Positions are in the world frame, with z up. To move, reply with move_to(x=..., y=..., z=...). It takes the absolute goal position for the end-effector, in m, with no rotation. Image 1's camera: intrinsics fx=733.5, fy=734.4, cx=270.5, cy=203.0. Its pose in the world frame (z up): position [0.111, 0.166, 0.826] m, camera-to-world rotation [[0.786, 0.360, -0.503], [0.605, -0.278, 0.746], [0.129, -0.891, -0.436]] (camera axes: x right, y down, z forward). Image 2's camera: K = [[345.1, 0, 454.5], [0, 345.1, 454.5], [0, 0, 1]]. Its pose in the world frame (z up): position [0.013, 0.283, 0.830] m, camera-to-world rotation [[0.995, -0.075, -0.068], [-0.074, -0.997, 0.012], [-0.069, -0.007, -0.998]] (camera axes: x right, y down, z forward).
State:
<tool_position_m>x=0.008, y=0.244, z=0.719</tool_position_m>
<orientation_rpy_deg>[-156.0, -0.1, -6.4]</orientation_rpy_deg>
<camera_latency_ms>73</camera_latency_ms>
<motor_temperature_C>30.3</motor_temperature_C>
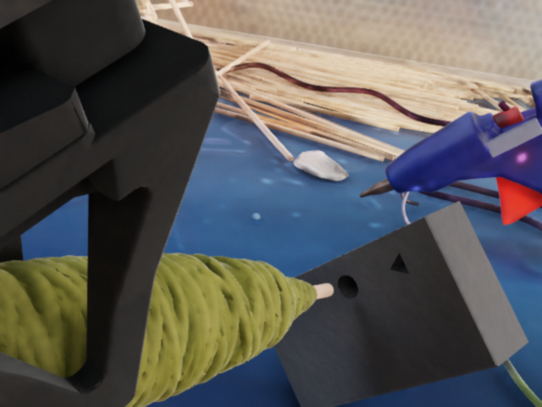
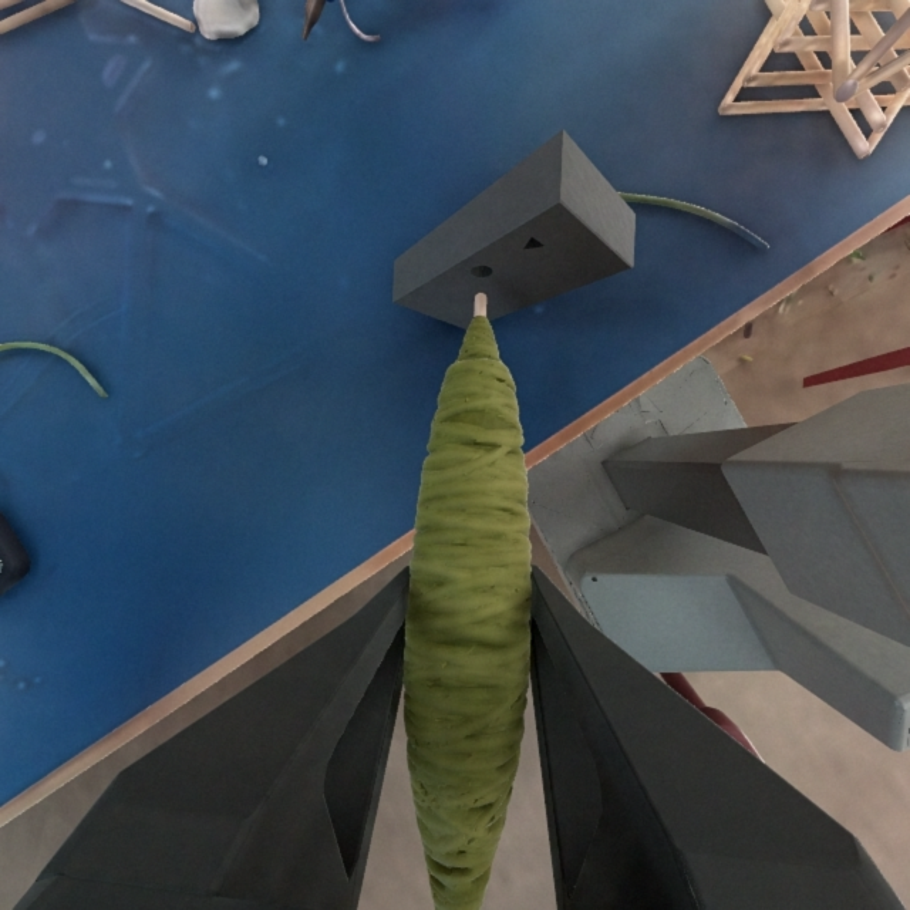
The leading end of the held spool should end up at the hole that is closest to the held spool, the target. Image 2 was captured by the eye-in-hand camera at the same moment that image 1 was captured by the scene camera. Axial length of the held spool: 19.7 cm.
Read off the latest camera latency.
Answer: 73 ms
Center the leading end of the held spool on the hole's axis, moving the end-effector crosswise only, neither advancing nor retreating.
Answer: move_to(x=0.008, y=0.244, z=0.716)
